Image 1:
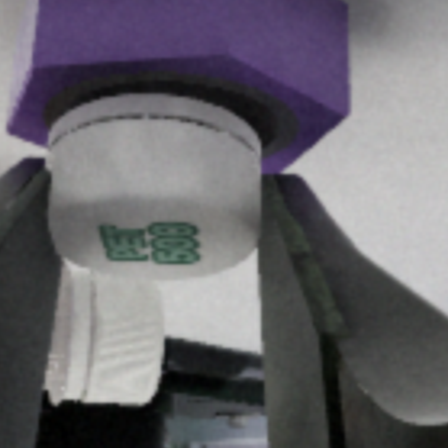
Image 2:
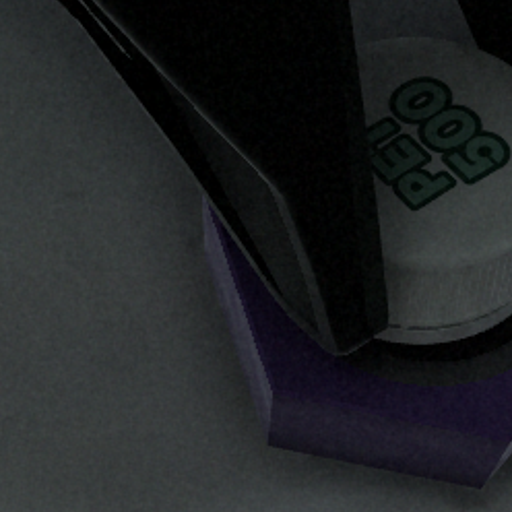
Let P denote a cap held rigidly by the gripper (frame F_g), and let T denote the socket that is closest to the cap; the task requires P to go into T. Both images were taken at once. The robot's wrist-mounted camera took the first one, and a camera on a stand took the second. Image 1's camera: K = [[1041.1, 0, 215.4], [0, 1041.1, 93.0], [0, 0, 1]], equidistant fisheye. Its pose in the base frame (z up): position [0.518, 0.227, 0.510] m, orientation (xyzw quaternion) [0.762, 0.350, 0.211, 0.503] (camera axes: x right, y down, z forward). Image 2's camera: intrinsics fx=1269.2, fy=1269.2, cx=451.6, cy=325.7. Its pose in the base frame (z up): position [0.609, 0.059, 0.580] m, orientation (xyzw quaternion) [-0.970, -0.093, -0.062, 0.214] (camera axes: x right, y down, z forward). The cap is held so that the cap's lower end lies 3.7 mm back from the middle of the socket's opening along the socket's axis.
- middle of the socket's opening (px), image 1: (170, 126)
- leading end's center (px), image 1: (154, 149)
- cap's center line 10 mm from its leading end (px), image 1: (151, 213)
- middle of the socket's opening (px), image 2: (427, 234)
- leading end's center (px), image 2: (415, 226)
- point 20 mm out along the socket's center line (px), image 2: (456, 140)
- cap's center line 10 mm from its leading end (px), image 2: (420, 170)
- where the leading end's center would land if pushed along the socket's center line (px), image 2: (410, 241)
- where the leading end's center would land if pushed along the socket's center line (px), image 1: (155, 125)
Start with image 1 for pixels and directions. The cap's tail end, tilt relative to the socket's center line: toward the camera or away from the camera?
toward
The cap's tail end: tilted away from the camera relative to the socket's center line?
no
